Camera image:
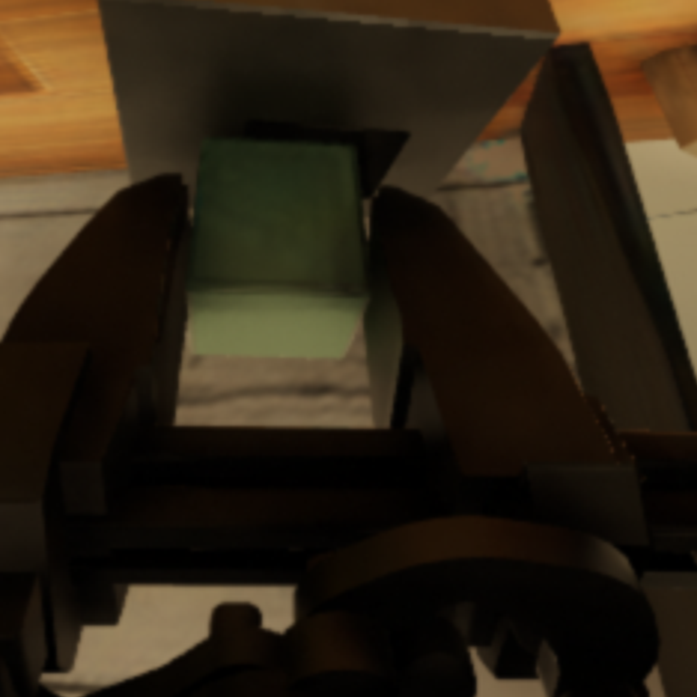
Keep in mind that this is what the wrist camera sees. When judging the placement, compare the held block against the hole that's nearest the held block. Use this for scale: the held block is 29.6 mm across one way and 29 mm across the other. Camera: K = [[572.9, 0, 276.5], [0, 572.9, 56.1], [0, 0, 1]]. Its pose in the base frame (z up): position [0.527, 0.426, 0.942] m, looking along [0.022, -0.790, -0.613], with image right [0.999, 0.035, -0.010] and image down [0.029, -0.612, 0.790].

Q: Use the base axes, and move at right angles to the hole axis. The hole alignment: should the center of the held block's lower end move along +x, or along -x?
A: +x
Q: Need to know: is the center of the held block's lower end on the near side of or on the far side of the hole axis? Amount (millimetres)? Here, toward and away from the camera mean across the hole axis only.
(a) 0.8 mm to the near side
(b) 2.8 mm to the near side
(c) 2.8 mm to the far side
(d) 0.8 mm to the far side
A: c
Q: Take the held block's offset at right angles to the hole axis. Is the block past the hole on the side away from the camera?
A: Yes
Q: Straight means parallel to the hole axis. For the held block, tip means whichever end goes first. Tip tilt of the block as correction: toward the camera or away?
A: As correction, the tip should be tilted 9° toward the camera.
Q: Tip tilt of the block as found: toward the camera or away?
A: As found, the tip is tilted 9° away from the camera.
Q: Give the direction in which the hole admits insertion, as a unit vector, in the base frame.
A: [0.00, 0.00, -1.00]
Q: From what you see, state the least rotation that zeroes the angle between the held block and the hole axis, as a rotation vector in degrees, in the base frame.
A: [9, 0, 0]
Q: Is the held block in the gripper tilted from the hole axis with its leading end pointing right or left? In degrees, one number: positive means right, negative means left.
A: -1
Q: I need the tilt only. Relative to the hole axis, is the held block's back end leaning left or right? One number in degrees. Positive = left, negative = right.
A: -1
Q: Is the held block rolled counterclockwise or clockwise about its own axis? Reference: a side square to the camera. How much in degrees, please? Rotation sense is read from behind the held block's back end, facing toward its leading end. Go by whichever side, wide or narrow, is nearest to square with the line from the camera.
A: clockwise, 4 degrees
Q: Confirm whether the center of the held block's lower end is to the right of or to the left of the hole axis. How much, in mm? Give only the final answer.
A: left, 8.6 mm
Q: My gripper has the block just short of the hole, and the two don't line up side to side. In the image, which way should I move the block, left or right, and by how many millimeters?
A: Right, 8.6 mm
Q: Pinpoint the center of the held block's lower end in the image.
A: (274, 180)
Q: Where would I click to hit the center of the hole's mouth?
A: (315, 164)
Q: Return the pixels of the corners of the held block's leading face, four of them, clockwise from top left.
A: (201, 132), (356, 140), (335, 219), (203, 214)
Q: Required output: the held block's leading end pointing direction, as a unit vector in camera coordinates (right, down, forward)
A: [0.00, -0.69, 0.72]
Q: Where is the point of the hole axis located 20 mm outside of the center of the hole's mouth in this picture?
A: (319, 262)
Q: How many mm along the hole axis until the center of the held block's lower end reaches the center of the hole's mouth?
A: 2.2 mm
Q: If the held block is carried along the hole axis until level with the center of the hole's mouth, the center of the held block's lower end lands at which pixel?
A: (274, 170)
